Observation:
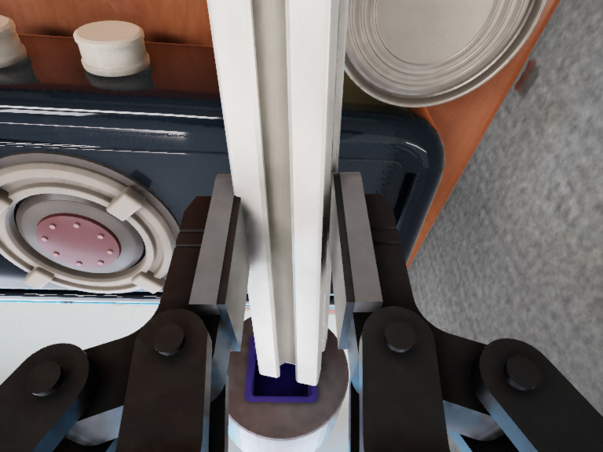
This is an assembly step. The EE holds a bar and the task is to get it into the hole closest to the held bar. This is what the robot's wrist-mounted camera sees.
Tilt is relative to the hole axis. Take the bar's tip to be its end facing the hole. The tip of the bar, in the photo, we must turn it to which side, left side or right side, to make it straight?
left
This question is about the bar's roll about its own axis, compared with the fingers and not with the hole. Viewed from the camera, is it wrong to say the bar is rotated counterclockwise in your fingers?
Yes
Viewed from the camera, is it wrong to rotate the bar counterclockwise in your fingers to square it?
No
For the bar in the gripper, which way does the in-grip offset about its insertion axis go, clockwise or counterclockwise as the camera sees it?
clockwise
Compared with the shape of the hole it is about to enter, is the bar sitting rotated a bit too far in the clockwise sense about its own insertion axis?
Yes
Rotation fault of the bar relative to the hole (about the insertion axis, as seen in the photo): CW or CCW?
CW
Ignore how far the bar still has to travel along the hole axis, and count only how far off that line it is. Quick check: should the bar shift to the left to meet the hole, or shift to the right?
It should shift to the left.
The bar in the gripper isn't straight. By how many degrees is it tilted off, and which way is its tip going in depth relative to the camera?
5.2°, tip toward the camera
